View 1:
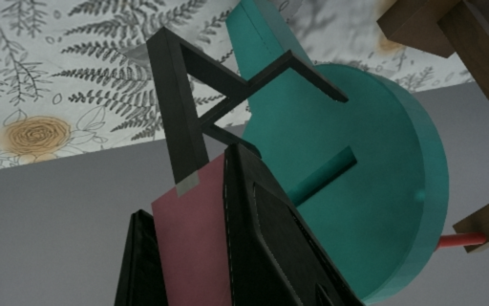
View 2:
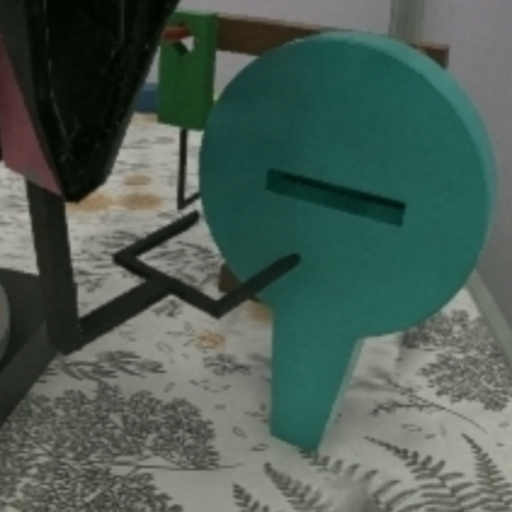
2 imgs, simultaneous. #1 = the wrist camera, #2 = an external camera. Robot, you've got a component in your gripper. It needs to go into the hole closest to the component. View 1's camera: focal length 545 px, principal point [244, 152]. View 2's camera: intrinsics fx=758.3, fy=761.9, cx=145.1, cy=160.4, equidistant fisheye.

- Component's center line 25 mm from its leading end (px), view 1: [263, 105]
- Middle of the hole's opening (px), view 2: [333, 196]
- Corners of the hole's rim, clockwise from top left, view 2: [267, 167], [406, 202], [401, 227], [265, 190]
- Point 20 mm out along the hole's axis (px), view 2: [311, 215]
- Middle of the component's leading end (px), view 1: [300, 128]
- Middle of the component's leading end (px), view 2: [245, 235]
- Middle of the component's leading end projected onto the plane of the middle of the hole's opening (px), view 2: [273, 213]
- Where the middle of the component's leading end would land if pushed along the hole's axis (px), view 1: [335, 134]
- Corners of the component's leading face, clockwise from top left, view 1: [256, 154], [345, 94], [348, 101], [258, 160]
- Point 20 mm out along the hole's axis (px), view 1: [280, 182]

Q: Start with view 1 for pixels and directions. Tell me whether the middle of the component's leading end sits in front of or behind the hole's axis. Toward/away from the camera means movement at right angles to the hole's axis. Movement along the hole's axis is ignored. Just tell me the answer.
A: In front
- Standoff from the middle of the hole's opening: 22 mm

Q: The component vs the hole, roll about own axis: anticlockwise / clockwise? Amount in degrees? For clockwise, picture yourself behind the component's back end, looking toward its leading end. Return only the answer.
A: 1.0° anticlockwise
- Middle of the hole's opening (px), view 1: [311, 184]

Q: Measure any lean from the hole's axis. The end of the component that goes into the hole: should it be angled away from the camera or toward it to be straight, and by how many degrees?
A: Toward the camera, 5.7°

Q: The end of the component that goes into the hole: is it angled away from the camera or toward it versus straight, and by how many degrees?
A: Away from the camera, 5.7°
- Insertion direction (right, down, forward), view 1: [0.73, 0.08, 0.67]

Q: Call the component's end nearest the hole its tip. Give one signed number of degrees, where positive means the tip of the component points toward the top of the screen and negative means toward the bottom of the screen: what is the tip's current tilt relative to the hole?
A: -13.6

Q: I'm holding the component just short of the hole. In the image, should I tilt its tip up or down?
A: Up

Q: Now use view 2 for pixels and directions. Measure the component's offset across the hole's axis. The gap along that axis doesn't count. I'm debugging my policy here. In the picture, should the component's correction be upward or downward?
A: Upward

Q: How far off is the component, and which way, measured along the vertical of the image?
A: 11 mm toward the bottom
